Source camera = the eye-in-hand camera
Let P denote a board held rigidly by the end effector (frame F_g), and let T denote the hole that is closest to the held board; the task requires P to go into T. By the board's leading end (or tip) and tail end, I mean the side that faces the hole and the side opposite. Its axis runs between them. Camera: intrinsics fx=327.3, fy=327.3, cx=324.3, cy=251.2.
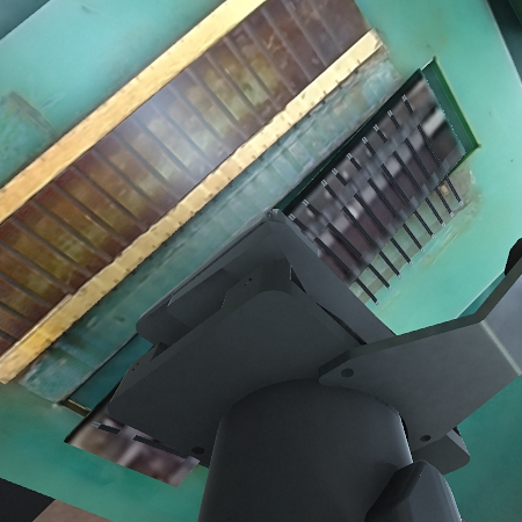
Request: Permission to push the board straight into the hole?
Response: No. Swing the board's tail end 6° left and 2° down in the image, pivoting on its leading end. Then push it straight in.

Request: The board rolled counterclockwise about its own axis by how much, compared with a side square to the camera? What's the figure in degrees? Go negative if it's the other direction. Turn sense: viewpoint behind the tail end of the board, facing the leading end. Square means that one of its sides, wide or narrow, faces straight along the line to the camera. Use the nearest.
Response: -10
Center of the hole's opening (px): x=294, y=259
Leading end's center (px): x=301, y=268
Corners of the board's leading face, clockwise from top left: x=417, y=68, x=462, y=152, x=176, y=483, x=64, y=437
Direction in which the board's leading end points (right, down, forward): [-0.43, -0.20, 0.88]
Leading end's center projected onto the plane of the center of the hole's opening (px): x=293, y=259
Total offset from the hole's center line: 0.8 mm
